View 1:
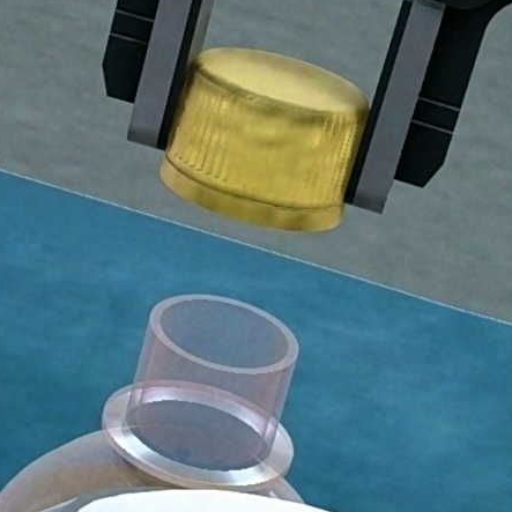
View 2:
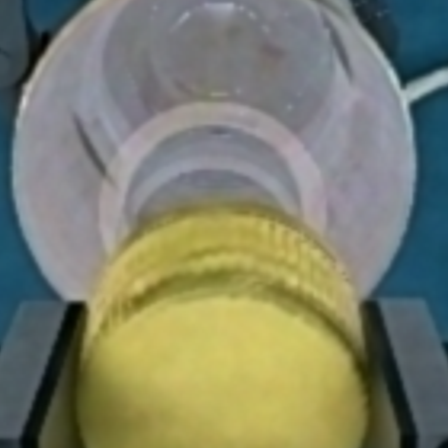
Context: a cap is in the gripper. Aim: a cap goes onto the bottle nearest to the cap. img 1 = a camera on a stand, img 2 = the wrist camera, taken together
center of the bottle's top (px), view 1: (224, 332)
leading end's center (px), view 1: (251, 194)
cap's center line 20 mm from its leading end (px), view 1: (282, 79)
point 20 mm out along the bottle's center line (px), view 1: (253, 228)
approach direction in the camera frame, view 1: [-0.22, 0.87, 0.45]
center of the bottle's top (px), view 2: (211, 250)
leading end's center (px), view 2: (224, 324)
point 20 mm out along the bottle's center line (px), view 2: (208, 295)
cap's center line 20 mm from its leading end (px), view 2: (223, 413)
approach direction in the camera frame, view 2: [-0.03, -0.23, 0.97]
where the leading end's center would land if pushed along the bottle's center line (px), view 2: (226, 265)
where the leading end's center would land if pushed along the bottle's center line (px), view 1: (215, 324)
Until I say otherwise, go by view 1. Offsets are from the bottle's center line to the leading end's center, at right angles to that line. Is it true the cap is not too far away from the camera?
No
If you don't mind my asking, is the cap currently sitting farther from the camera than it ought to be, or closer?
farther
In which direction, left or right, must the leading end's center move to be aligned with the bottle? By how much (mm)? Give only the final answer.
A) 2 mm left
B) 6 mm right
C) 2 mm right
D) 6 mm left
C
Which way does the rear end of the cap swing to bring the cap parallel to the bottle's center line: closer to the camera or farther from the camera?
closer
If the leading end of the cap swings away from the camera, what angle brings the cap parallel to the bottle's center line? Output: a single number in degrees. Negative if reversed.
+8
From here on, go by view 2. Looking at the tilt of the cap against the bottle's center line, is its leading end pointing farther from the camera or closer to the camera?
closer
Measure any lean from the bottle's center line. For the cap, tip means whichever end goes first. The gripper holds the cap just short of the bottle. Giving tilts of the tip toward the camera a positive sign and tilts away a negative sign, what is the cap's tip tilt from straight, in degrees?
+8°
